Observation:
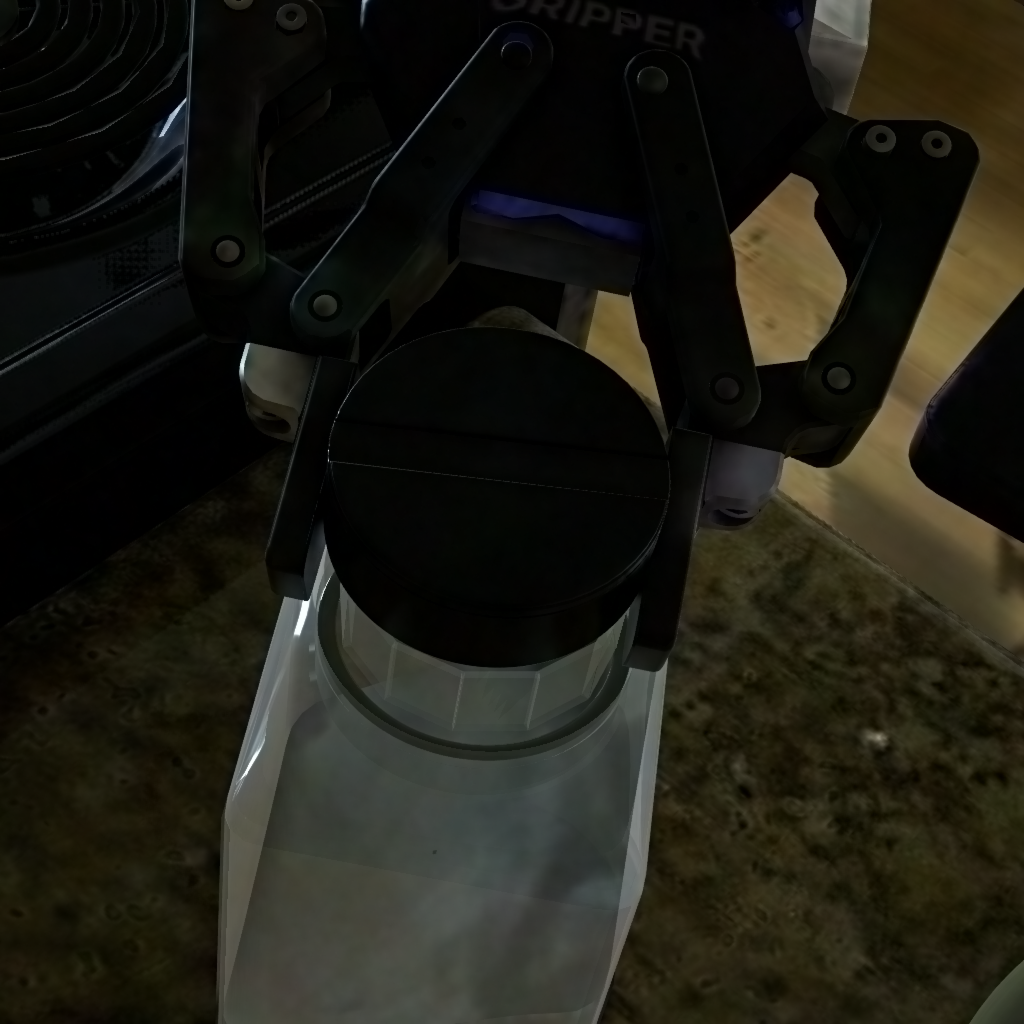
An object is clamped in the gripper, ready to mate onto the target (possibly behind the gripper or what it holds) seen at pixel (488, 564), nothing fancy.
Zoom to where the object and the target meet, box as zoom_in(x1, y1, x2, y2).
zoom_in(250, 300, 730, 780)
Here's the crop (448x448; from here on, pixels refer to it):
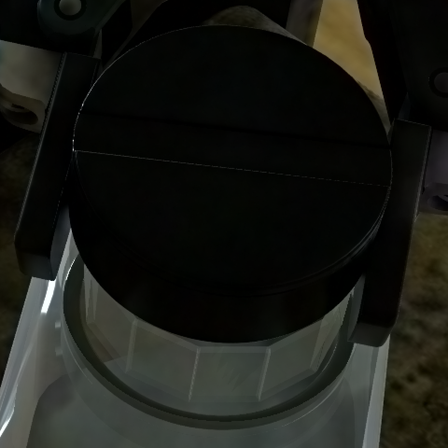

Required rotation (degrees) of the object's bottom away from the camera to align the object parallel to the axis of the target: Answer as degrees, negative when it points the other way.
-8

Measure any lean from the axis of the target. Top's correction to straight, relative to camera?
8° away from the camera.

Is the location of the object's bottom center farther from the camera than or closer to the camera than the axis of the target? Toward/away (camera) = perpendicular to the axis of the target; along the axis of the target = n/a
farther

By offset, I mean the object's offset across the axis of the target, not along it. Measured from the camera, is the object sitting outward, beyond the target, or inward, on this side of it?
Outward
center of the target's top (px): (222, 246)
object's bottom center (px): (222, 210)
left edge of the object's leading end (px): (71, 181)
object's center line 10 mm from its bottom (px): (228, 178)
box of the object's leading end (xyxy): [69, 87, 373, 344]
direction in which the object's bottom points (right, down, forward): [-0.12, 0.56, 0.82]
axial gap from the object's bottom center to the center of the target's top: 5 mm
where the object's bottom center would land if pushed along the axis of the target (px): (219, 229)
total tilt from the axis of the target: 8 degrees
